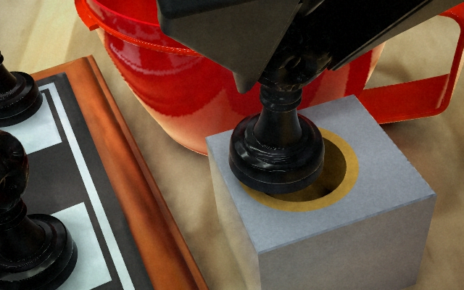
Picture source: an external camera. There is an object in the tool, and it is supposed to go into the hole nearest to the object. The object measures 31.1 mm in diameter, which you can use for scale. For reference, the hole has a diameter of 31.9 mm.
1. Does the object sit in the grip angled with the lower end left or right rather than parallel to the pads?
left
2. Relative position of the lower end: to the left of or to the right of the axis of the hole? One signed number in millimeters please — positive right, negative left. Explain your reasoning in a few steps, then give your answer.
Lower end at (276, 158), hole at (296, 164)
Gap along the axis ≈ 2.1 mm
Pushed straight in, it lands at (276, 163)
Its miss has a component of 20.5 px left
Scale that way ≈ 3.06 px/mm
Offset = 20.5 / 3.06 = 6.7 mm
So: -6.7
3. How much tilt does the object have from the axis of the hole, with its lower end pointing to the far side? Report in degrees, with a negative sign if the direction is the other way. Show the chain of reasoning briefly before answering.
Lower end at (276, 158)
30 mm back along its center line: (280, 86)
If it were straight, that would be at (272, 85)
The difference has a component of 1.4 px to the near side
At about 2.12 px/mm, that's 1.4 / 2.12 = 0.7 mm
Its rear end leans asin(0.7 / 30) = 1° that way, so its lower end points to the far side
So: 1
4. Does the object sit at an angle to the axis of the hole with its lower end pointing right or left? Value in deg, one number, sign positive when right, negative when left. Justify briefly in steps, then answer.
Lower end at (276, 158)
30 mm back along its center line: (280, 86)
If it were straight, that would be at (272, 85)
The difference has a component of 7.8 px right
At about 3.46 px/mm, that's 7.8 / 3.46 = 2.3 mm
Its rear end leans asin(2.3 / 30) = 4° that way, so its lower end points left
So: -4
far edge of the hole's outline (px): (295, 132)
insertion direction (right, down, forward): [0.09, 0.72, 0.68]
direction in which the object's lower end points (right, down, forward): [0.02, 0.71, 0.70]
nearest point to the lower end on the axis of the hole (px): (296, 160)
